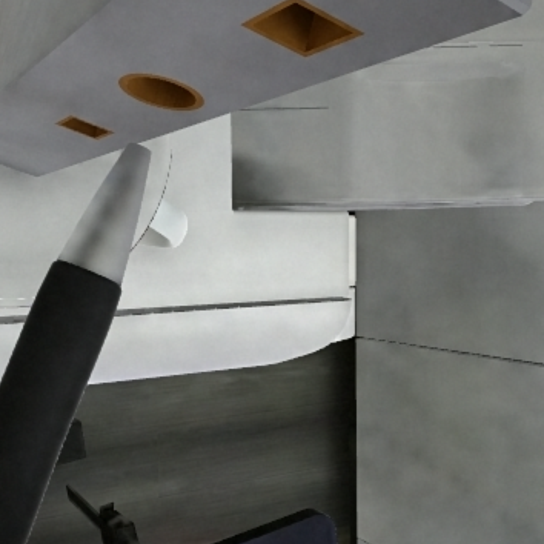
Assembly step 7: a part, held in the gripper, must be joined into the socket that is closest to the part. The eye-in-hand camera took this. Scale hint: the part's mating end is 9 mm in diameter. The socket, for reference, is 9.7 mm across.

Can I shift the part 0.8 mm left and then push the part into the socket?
Not yet. That move goes the wrong way. Swing the part's rear end 7° right, pivoting on its leading end. Shift the part 0.8 mm right. Then guide it straight in.
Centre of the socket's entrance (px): [160, 93]
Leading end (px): [139, 148]
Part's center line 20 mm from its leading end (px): [83, 285]
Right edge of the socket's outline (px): [195, 102]
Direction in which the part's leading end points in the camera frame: [0.38, -0.92, 0.06]
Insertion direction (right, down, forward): [0.26, -0.96, 0.06]
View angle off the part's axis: 75°
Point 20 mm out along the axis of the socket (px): [122, 235]

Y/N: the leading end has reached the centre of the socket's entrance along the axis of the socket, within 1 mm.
No
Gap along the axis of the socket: 8.0 mm
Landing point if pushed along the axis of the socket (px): [155, 92]
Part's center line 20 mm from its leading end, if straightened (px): [101, 291]
